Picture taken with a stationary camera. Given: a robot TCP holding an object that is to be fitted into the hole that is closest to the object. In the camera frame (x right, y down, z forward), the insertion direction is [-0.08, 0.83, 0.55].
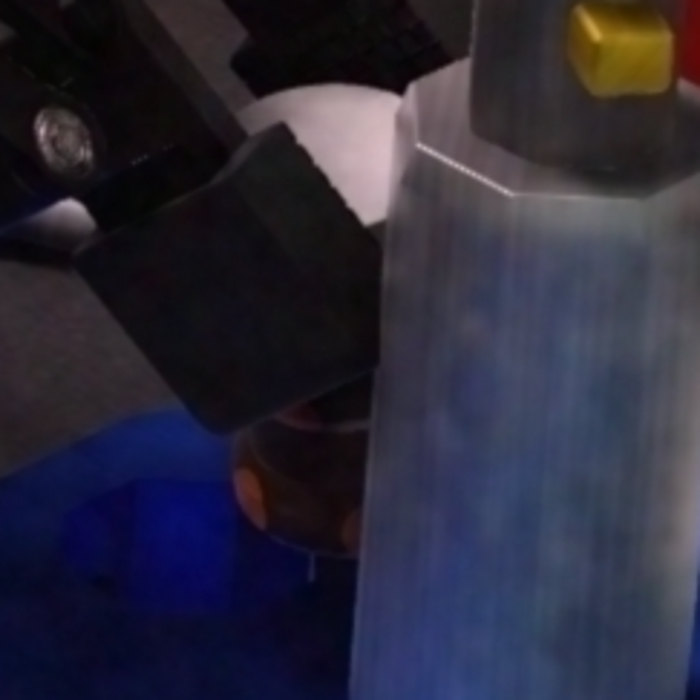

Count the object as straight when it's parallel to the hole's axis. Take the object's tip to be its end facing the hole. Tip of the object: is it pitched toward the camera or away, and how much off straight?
Away, 7°
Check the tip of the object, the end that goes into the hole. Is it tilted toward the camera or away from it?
Away from it
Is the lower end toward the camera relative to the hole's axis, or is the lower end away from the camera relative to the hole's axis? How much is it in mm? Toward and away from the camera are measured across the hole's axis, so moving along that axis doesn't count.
0 mm
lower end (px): [357, 490]
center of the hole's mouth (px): [189, 546]
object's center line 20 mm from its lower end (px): [335, 277]
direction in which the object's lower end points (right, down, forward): [0.07, 0.76, 0.65]
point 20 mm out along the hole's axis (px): [204, 316]
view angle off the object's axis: 51 degrees
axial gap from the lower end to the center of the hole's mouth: 6 mm
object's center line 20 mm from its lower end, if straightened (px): [375, 258]
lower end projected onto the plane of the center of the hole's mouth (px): [352, 555]
